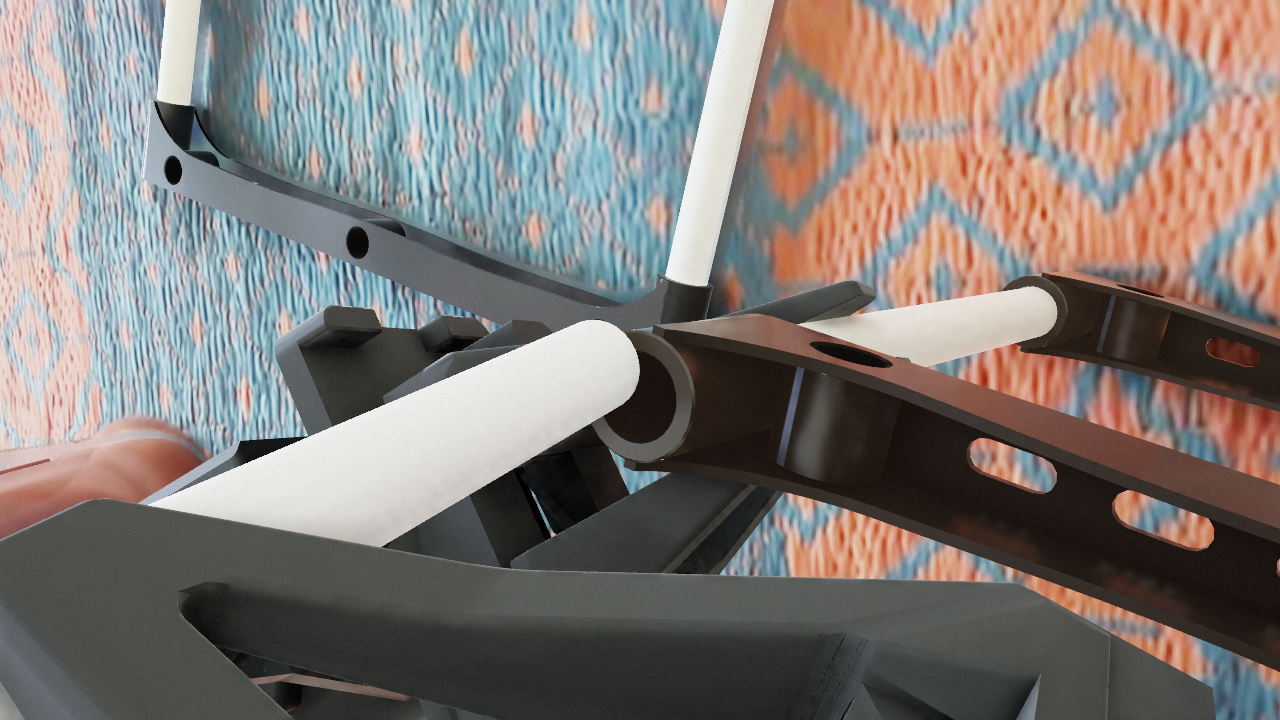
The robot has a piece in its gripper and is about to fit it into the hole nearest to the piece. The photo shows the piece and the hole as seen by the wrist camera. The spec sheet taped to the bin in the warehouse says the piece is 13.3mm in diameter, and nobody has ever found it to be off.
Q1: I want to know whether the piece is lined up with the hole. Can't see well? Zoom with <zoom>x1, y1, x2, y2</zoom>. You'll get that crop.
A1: <zoom>270, 160, 700, 590</zoom>
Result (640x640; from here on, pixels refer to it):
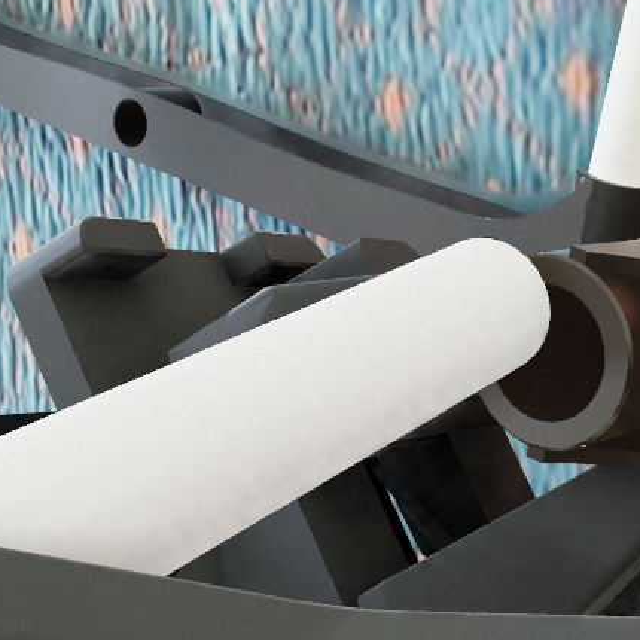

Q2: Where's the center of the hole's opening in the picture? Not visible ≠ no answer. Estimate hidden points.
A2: x=546, y=352

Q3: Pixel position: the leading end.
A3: x=486, y=305

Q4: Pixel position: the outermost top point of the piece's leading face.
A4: x=469, y=238

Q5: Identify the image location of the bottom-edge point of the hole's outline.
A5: x=559, y=422

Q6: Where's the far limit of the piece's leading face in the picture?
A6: x=428, y=318

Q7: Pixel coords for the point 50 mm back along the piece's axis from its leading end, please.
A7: x=192, y=454

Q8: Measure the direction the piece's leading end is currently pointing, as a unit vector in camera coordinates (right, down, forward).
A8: [0.40, -0.21, 0.89]

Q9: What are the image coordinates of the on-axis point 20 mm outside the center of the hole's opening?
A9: x=418, y=379

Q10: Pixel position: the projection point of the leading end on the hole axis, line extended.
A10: x=526, y=356

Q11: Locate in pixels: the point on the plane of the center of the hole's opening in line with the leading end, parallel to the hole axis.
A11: x=506, y=302

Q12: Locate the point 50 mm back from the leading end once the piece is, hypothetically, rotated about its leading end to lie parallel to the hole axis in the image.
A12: x=94, y=370

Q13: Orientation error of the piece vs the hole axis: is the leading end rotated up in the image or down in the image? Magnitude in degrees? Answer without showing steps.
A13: Up, 9 degrees

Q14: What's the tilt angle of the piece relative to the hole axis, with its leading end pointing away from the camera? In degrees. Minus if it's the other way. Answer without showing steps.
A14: 9

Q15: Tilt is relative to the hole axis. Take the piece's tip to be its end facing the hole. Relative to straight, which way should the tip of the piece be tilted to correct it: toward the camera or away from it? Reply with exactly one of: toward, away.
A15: toward

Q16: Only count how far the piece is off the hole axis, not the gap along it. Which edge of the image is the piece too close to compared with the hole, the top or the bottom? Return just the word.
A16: top

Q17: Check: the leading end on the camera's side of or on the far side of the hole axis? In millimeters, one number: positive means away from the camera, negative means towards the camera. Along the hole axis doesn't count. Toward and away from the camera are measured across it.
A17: 3.5

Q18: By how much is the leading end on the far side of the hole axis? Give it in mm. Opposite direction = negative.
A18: 3.5

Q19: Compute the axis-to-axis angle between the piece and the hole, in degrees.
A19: 12 degrees
